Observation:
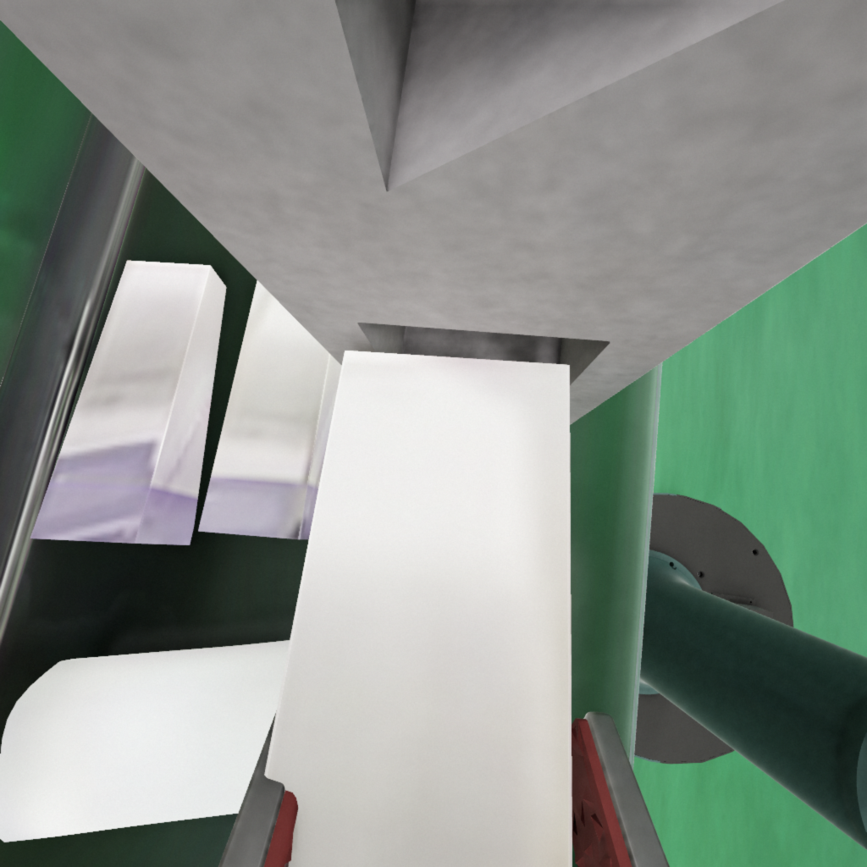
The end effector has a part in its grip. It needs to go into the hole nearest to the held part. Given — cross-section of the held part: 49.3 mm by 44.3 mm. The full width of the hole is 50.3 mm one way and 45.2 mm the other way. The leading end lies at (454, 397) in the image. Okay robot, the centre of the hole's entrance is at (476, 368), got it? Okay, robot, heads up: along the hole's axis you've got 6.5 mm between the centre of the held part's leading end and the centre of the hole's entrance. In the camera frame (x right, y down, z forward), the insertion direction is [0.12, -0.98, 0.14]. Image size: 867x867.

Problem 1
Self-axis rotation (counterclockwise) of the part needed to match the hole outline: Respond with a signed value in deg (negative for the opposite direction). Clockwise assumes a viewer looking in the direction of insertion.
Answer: 1

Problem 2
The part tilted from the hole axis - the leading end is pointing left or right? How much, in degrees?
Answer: 1 deg left

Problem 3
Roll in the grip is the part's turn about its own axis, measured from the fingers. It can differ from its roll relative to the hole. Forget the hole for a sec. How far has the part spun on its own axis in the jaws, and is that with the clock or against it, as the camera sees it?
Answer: 7 degrees against the clock

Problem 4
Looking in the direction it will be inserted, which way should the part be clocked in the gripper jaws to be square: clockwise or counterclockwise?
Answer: Clockwise

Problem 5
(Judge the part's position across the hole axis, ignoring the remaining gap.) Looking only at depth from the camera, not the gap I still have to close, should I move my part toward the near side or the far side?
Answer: Toward the near side.

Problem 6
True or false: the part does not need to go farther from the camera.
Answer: True

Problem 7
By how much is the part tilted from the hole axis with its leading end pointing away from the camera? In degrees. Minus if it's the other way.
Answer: 9

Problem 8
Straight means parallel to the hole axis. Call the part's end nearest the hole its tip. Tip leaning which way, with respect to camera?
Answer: Away from the camera.
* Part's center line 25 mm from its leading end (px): (446, 488)
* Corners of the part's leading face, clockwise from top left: (343, 350), (570, 364), (530, 429), (380, 417)
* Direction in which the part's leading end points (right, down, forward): [0.10, -0.95, 0.29]
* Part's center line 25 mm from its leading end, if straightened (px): (443, 489)
